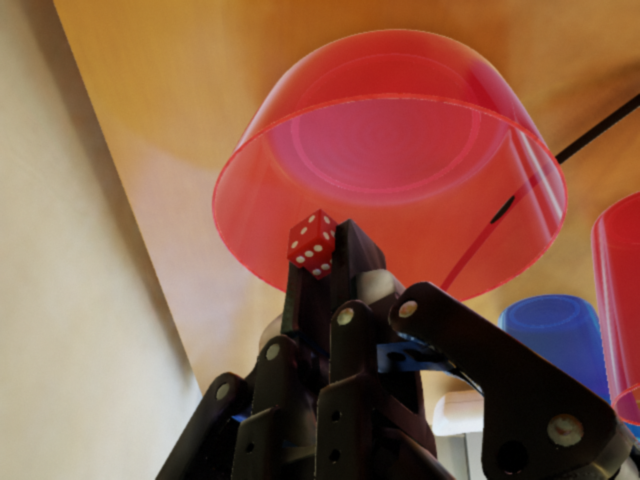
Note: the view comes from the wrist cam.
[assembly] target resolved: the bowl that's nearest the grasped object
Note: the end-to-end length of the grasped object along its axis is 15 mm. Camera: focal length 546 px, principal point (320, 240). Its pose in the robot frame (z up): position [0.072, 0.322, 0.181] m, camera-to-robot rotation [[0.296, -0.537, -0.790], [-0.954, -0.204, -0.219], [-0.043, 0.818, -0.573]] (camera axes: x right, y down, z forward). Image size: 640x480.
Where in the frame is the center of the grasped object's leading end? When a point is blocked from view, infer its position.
(318, 230)
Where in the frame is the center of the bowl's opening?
(383, 229)
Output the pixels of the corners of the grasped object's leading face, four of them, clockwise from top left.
(288, 228), (320, 206), (349, 231), (317, 252)
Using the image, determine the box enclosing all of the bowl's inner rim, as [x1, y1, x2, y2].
[214, 95, 564, 308]
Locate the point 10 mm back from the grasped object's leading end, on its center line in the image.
(317, 250)
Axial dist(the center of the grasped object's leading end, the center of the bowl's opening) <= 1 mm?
no
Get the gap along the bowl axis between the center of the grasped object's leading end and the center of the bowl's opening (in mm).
5.8 mm
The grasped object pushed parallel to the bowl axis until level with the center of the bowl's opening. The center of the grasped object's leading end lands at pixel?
(319, 216)
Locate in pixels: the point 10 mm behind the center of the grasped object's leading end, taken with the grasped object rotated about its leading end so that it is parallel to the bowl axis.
(317, 255)
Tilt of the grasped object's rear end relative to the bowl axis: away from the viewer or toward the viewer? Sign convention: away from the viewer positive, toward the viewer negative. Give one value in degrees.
-12
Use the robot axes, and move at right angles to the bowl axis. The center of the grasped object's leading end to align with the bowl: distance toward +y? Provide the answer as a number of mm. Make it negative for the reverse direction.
-23.0
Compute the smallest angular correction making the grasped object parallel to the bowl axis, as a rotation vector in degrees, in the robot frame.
[3, -12, 0]
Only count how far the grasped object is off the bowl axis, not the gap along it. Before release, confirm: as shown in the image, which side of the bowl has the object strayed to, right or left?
Left
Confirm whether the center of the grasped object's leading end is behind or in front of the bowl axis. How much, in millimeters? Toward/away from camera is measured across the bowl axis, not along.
in front, 6.8 mm
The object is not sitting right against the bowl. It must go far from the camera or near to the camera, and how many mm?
Far from the camera, by 6.8 mm.
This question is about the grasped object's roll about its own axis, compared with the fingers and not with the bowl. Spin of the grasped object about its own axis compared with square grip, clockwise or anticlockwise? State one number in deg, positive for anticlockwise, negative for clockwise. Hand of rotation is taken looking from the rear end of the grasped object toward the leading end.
5
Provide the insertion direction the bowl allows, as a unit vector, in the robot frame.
[0.00, 0.00, -1.00]
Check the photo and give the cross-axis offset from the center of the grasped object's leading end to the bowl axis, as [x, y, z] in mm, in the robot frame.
[0.9, -23.0, 0.0]
